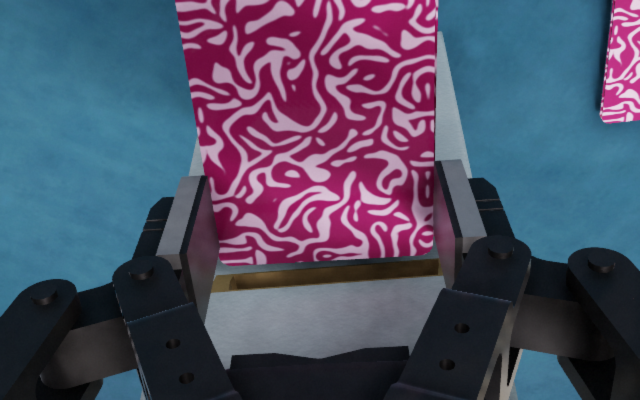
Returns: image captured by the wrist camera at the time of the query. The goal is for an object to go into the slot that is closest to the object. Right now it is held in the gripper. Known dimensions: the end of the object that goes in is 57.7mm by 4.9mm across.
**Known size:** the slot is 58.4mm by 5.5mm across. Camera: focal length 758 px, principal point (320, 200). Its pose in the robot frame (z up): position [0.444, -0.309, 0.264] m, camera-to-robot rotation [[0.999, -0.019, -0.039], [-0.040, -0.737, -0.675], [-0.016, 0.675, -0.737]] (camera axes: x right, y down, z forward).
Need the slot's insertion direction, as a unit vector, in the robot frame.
[0.09, -1.00, 0.00]

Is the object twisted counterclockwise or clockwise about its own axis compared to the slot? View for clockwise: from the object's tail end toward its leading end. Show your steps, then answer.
Across its leading end, its midline runs from (225, 262) to (429, 252)
Matched to the slot, that would run from (226, 260) to (429, 254)
So it's rolled about 2° counterclockwise
Answer: Counterclockwise

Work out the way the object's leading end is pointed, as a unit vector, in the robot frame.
[0.03, -0.98, 0.20]

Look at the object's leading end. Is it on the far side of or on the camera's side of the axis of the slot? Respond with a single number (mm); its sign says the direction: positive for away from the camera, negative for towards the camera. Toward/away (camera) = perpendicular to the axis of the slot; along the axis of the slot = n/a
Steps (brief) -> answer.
Leading end at (327, 257), slot at (333, 274)
Gap along the axis ≈ 7.1 mm
Pushed straight in, it lands at (330, 274)
Its miss has a component of 0.5 px away from the camera
Scale that way ≈ 2.69 px/mm
Offset = 0.5 / 2.69 = 0.2 mm
Answer: 0.2

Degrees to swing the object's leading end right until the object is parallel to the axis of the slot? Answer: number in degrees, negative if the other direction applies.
5

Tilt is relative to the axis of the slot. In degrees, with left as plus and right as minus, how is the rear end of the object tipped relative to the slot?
-5°

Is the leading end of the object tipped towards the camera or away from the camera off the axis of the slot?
Towards

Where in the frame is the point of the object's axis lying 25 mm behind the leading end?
(321, 176)

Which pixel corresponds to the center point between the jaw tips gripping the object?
(323, 204)

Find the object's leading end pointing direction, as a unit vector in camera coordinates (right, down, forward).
[0.06, 0.85, 0.52]

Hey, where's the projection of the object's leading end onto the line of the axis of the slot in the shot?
(330, 257)
